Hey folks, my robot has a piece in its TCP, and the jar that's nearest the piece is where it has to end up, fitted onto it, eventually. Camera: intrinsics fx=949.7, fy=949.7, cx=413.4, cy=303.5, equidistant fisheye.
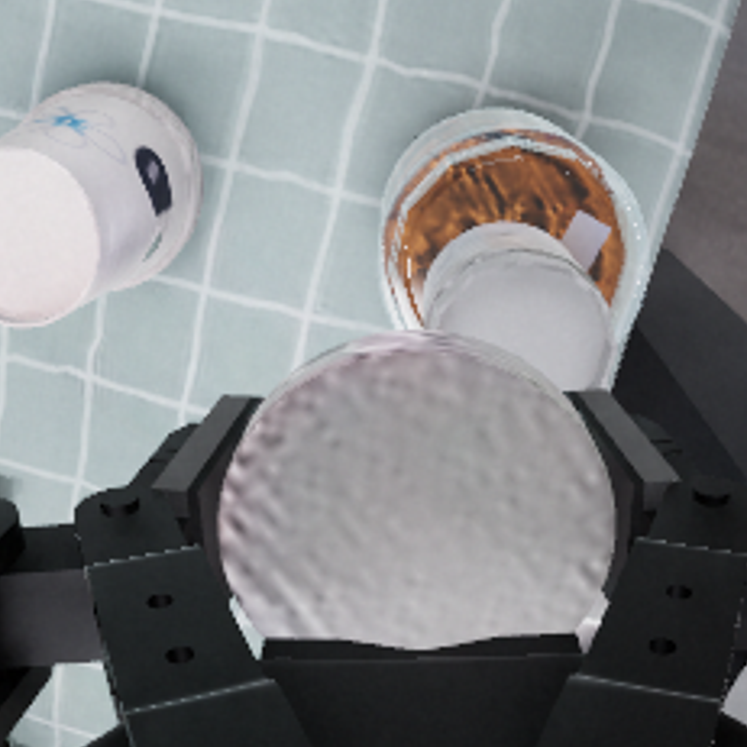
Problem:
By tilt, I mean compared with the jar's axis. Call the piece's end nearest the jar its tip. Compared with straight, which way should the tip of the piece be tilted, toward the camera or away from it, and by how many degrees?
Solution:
Toward the camera, 5°
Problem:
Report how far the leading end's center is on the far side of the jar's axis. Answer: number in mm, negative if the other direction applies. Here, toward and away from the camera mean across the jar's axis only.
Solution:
-20.1
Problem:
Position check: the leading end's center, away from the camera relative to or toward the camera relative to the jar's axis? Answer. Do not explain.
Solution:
Toward
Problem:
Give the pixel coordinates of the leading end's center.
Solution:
[416, 510]
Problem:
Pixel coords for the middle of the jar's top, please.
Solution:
[522, 353]
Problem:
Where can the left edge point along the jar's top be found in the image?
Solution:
[427, 374]
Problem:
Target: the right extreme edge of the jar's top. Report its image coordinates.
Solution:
[616, 331]
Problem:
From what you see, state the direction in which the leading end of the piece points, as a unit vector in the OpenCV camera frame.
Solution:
[-0.01, -0.22, 0.97]
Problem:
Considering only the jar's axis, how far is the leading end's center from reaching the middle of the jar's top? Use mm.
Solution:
101.1 mm
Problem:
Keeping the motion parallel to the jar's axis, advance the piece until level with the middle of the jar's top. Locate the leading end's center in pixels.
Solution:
[406, 300]
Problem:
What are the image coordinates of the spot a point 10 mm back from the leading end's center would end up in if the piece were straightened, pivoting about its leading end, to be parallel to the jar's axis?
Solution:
[418, 547]
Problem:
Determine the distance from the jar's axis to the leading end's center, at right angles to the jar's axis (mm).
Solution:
32.3 mm
